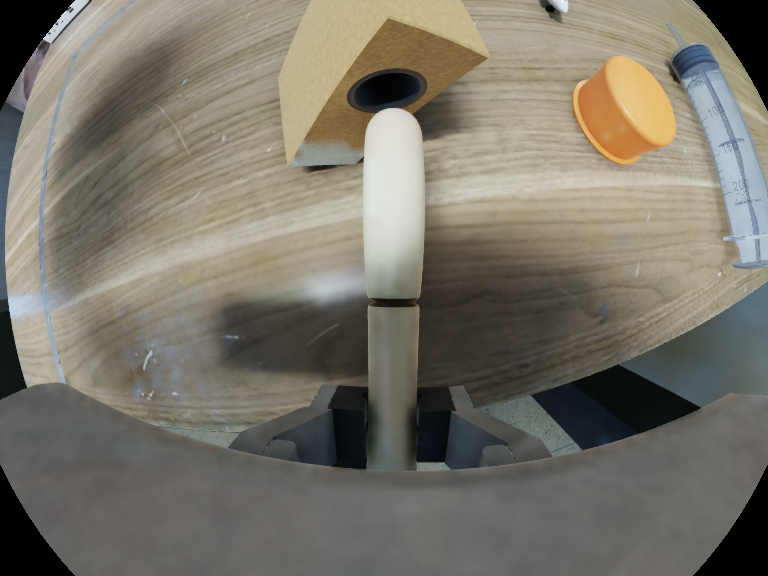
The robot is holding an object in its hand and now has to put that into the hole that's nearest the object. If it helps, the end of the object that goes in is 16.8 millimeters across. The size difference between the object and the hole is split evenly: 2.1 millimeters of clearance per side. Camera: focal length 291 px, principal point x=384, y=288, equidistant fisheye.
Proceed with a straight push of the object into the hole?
No. Swing the object's rear end 11° right and 5° away from the camera, pivoting on its leading end. Then guide it straight in.
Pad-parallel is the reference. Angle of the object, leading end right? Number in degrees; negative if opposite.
0
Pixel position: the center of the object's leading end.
x=393, y=112
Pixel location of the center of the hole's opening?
x=387, y=92
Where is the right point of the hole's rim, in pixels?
x=421, y=86
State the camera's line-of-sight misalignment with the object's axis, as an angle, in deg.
56°
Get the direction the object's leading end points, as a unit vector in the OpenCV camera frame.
[0.01, -1.00, -0.01]
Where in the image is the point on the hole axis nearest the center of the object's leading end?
x=392, y=112
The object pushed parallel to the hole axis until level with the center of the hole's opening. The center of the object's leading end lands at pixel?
x=388, y=93
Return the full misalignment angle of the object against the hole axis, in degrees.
12°
